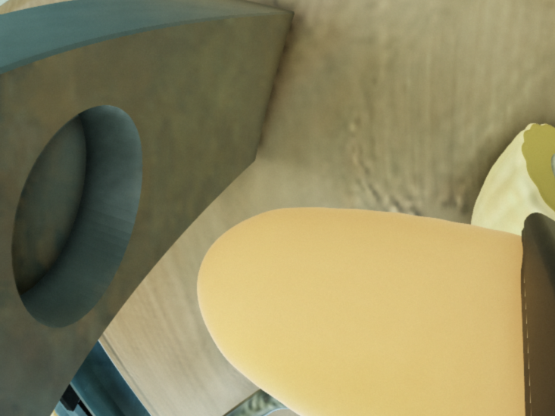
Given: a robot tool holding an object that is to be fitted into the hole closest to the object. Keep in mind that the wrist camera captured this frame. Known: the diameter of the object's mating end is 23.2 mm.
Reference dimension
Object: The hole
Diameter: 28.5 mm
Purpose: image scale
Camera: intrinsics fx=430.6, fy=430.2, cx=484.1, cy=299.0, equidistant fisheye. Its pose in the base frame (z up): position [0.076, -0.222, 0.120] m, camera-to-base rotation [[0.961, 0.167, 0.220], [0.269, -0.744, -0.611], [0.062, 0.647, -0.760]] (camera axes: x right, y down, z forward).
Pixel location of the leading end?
(202, 266)
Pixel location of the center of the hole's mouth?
(86, 218)
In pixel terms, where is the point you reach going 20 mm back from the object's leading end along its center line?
(354, 319)
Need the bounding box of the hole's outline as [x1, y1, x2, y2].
[11, 105, 142, 327]
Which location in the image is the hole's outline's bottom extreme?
(59, 327)
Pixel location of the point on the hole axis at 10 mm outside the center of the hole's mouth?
(144, 238)
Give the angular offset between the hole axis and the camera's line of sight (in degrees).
55
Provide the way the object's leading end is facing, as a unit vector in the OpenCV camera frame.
[-0.86, -0.32, -0.40]
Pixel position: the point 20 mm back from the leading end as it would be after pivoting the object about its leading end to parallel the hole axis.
(357, 314)
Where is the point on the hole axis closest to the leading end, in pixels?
(203, 257)
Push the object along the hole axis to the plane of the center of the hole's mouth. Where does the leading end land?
(86, 226)
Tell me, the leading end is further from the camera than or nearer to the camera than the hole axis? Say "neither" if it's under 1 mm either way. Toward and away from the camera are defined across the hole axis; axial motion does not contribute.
neither
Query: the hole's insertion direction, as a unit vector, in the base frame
[-0.99, 0.16, 0.00]
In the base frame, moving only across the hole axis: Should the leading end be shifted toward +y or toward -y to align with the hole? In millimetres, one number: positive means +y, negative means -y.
1.1
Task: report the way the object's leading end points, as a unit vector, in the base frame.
[-0.97, 0.25, 0.04]
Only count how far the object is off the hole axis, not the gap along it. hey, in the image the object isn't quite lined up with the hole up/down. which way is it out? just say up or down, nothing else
down
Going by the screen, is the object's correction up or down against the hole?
The correction is up on the screen.
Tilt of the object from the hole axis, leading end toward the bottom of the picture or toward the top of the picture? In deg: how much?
2° up
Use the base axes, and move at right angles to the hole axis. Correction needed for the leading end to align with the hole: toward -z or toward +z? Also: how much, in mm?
0.2 mm -z
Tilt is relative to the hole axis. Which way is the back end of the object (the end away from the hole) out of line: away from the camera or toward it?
Away from the camera
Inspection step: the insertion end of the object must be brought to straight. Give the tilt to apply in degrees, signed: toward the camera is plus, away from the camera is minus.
-5°
